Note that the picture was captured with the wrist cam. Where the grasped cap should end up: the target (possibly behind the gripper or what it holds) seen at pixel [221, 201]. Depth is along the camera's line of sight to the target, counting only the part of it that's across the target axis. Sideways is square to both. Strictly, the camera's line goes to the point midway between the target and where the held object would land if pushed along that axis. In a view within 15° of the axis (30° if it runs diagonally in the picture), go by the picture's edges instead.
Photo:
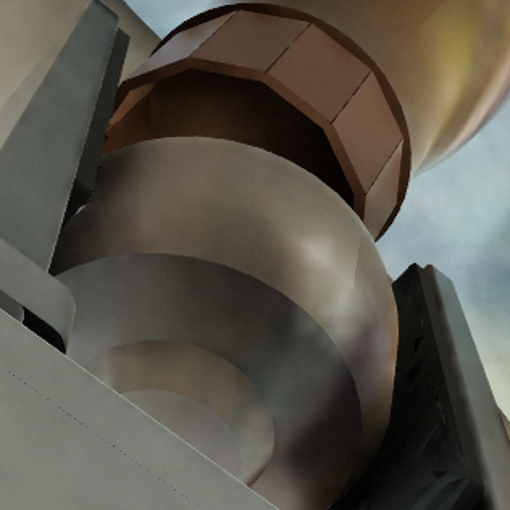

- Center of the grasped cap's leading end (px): (205, 299)
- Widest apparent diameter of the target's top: 301 px
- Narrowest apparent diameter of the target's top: 252 px
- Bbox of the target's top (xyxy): [84, 60, 365, 333]
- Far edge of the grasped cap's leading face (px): (112, 418)
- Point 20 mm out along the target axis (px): (157, 278)
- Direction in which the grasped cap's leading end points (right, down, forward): [0.11, -0.48, 0.87]
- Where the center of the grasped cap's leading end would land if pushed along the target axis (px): (266, 219)
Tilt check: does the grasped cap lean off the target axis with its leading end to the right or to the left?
Left
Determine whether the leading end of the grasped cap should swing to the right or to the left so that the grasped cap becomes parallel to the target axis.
Right
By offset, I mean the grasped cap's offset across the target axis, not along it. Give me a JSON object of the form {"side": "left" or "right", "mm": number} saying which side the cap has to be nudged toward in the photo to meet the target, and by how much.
{"side": "left", "mm": 5.6}
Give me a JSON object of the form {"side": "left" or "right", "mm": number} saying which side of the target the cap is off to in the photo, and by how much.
{"side": "right", "mm": 5.6}
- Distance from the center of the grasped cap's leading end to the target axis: 5.9 mm
